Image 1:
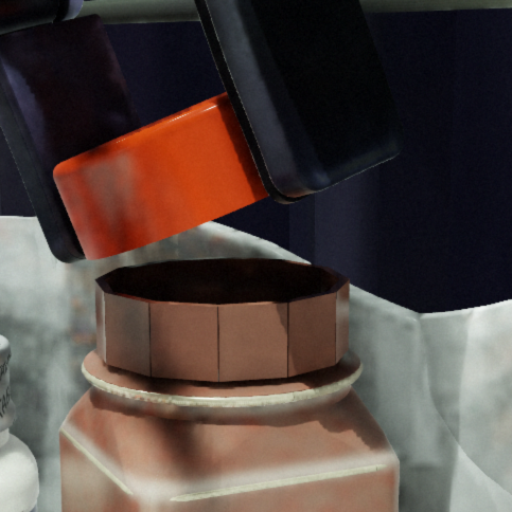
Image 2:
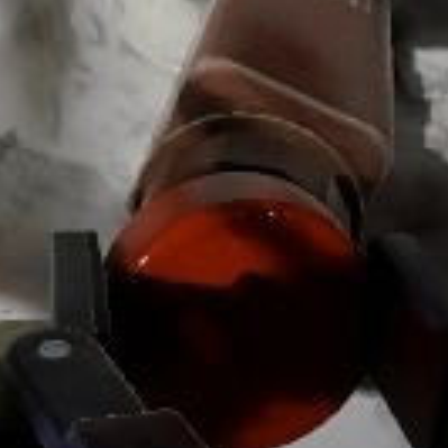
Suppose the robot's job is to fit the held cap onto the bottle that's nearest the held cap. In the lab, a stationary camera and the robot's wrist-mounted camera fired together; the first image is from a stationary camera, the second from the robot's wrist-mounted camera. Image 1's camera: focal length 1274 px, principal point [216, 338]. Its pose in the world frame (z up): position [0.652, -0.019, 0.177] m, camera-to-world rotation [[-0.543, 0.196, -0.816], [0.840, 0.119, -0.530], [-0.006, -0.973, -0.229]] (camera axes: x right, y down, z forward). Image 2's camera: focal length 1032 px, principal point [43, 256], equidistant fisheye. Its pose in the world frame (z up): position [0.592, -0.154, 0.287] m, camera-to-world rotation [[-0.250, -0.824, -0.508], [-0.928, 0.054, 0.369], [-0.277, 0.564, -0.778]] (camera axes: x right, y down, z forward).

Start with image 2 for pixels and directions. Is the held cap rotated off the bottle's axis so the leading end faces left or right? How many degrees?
left, 15°
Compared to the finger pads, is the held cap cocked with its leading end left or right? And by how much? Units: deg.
0°
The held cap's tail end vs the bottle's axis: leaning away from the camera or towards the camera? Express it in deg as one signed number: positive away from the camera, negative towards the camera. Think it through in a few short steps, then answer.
Leading end at [229, 300]
10 mm back along its center line: [240, 325]
If it were straight, that would be at [220, 338]
The difference has a component of 14.3 px towards the camera
At about 4.97 px/mm, that's 14.3 / 4.97 = 2.9 mm
Its tail end leans asin(2.9 / 10) = 17° that way, so its leading end points away from the camera
Final answer: -17
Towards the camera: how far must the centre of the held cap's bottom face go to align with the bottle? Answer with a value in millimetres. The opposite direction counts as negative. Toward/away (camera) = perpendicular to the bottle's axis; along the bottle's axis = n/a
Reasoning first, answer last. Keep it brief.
Image 2: leading end at [229, 300], bottle at [238, 258]
Image 1: leading end at [223, 202], bottle at [222, 278]
Let g be the gap along the axis, d the offset away from image 2's camera, and s the offset to the right in image 2
s ≈ 0.1 mm
In image 2 it looks 7.0 mm out along the axis: 0.58 g + 0.81 d = 7.0
In image 1 it looks 11.2 mm out along the axis: 0.98 g + 0.11 d + 0.14 s = 11.2
Solving: g = 11.4 mm, d = 0.5 mm
Final answer: 0.5
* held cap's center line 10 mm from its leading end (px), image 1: [197, 139]
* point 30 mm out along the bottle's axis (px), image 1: [220, 73]
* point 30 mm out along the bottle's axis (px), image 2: [212, 372]
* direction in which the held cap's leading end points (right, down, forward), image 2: [0.00, -0.35, 0.94]
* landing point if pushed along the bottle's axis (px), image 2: [238, 261]
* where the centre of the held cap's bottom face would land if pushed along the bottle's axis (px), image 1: [224, 277]
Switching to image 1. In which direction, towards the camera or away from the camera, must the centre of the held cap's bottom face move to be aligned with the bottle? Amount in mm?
towards, 0.4 mm
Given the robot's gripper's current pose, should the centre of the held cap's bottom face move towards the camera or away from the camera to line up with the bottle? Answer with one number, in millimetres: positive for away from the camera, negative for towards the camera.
-0.4
